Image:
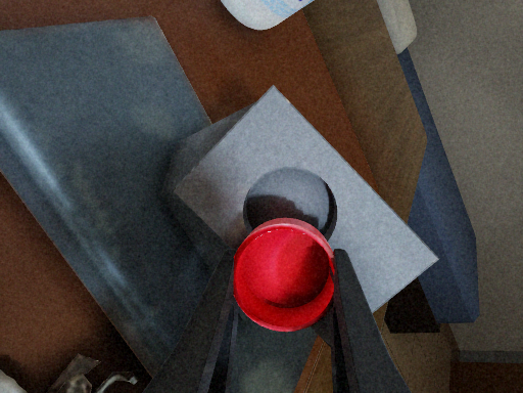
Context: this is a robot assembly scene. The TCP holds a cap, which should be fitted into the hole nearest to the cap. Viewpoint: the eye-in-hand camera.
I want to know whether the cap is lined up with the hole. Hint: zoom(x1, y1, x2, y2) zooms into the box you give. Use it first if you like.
zoom(100, 83, 410, 393)
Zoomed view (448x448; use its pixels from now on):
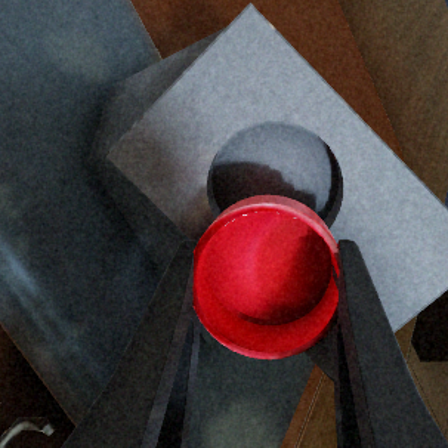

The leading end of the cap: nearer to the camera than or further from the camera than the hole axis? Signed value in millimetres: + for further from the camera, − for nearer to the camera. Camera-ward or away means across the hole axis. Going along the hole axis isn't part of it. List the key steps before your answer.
Leading end at [268, 261], hole at [274, 189]
Gap along the axis ≈ 6.3 mm
Pushed straight in, it lands at [269, 252]
Its miss has a component of 62.9 px further from the camera
Scale that way ≈ 4.12 px/mm
Offset = 62.9 / 4.12 = 15.3 mm
Answer: 15.3

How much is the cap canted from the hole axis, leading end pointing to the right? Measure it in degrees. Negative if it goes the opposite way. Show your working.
Leading end at [268, 261]
10 mm back along its center line: [267, 274]
If it were straight, that would be at [268, 279]
The difference has a component of 0.6 px to the left
At about 4.89 px/mm, that's 0.6 / 4.89 = 0.1 mm
Its tail end leans asin(0.1 / 10) = 1° that way, so its leading end points to the right
Answer: 1

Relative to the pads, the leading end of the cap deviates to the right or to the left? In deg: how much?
0°

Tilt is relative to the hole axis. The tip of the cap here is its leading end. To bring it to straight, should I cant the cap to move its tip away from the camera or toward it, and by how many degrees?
Tip toward the camera, 6°

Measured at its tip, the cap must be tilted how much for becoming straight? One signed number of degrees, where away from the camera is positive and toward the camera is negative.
-6°

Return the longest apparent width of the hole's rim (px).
137 px

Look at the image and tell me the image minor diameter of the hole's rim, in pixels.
132 px

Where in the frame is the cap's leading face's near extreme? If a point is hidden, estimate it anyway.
[271, 194]

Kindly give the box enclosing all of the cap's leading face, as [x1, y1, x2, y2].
[201, 194, 338, 328]

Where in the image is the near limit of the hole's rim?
[277, 121]

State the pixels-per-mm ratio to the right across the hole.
4.3

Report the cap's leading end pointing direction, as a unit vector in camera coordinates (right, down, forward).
[0.09, -0.08, 0.99]
